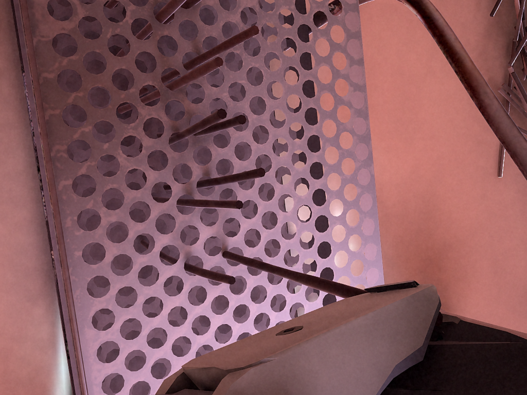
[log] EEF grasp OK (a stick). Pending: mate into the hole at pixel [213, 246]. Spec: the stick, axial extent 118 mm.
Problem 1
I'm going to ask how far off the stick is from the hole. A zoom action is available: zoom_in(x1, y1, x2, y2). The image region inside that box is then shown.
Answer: zoom_in(180, 210, 290, 320)
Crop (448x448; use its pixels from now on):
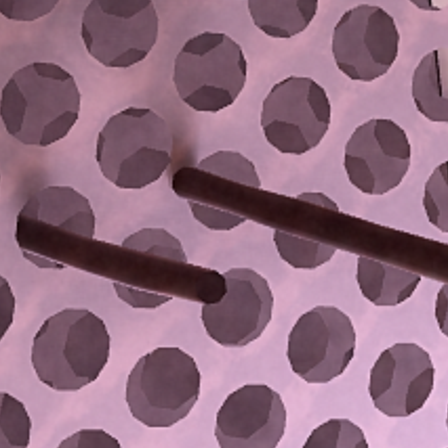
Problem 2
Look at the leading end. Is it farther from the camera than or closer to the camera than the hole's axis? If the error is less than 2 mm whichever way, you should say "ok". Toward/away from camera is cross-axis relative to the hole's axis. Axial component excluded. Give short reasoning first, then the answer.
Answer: Leading end at [187, 182], hole at [134, 148]
Gap along the axis ≈ 0.3 mm
Pushed straight in, it lands at [185, 182]
Its miss has a component of 58.8 px farther from the camera
Scale that way ≈ 9.25 px/mm
Offset = 58.8 / 9.25 = 6.4 mm
Final answer: Farther
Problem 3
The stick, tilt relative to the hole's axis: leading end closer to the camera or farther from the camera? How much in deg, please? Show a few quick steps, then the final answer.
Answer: If it were straight, the stick would be seen about 26° from end-on
It's seen about 19° from end-on
Its rear end leans 26 - 19 = 7° closer to the camera, so its leading end points farther from the camera
Final answer: 7 degrees farther
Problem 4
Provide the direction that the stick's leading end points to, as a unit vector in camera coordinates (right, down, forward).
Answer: [-0.39, 0.01, 0.92]
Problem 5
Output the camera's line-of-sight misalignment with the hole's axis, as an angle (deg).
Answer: 25
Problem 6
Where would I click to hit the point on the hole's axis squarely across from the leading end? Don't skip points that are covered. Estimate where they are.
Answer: [135, 148]
